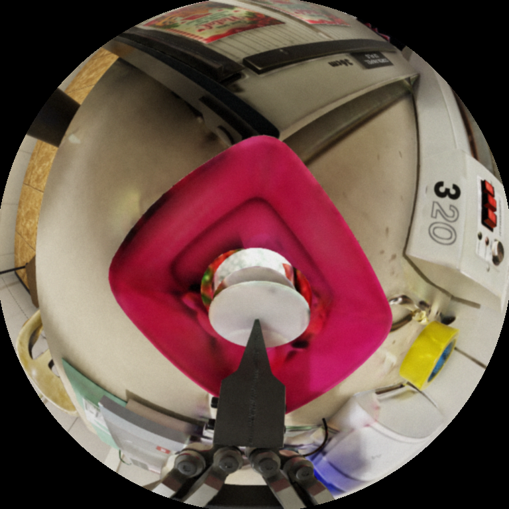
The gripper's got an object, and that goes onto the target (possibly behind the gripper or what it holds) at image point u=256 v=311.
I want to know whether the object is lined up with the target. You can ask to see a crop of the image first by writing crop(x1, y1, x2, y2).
crop(150, 230, 340, 420)
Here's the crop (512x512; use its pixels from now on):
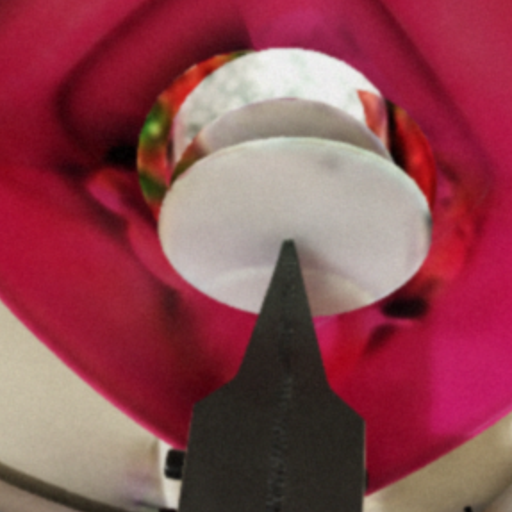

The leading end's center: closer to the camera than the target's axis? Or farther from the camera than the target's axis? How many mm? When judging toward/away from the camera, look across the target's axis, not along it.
closer, 0.6 mm

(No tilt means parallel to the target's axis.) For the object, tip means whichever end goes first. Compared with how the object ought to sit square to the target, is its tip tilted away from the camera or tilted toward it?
Toward it

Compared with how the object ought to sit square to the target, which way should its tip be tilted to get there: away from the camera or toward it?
Away from the camera

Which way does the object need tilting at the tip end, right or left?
Left

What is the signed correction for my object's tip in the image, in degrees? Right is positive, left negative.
-11°
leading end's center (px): (295, 241)
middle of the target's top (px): (286, 218)
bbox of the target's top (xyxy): [164, 99, 402, 315]
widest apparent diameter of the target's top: 239 px
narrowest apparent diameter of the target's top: 213 px
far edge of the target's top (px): (309, 312)
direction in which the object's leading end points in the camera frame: [0.04, -0.50, 0.87]
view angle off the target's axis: 26°
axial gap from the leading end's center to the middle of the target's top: 12.2 mm
